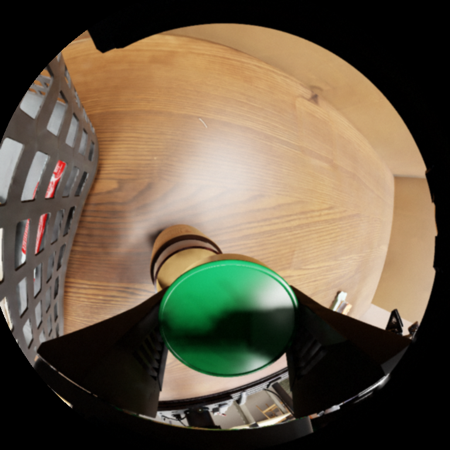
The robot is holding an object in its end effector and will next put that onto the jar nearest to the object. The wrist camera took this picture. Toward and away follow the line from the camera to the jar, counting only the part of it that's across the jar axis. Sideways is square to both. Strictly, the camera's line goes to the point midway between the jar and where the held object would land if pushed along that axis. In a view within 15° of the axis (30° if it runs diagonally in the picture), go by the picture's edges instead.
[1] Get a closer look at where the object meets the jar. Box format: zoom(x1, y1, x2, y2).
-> zoom(110, 190, 320, 400)
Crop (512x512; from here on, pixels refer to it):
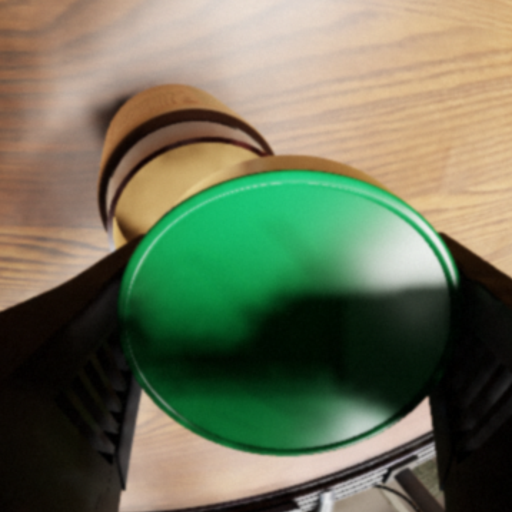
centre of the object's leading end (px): [289, 297]
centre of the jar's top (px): [206, 230]
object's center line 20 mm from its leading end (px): [291, 343]
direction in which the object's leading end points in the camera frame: [-0.01, 0.07, 1.00]
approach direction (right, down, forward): [-0.37, -0.15, 0.92]
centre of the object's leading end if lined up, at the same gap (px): [243, 308]
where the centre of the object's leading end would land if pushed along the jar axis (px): [241, 225]
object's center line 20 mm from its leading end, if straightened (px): [329, 354]
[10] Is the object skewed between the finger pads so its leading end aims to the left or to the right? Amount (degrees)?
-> 0 degrees
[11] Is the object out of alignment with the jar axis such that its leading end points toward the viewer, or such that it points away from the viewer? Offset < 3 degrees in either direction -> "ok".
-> away
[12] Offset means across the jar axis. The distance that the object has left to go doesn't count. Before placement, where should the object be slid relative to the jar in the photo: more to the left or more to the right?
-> It should be slid more to the left.
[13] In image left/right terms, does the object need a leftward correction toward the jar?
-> Yes
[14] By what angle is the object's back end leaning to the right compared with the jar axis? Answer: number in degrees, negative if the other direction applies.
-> -14
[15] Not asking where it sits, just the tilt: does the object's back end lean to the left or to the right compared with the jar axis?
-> left
